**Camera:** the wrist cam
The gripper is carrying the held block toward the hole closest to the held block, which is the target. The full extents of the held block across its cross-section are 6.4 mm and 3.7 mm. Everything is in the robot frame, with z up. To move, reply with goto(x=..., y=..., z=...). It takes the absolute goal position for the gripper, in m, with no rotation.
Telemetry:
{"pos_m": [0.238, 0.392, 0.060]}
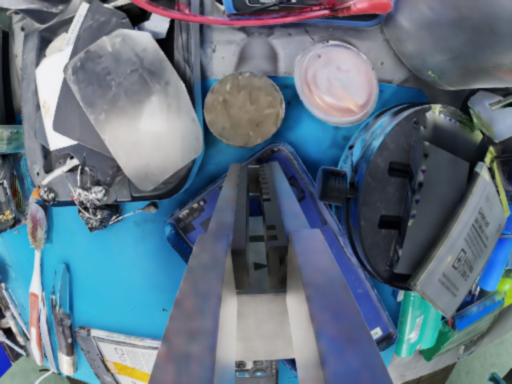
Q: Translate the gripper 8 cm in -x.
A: goto(x=0.158, y=0.392, z=0.060)
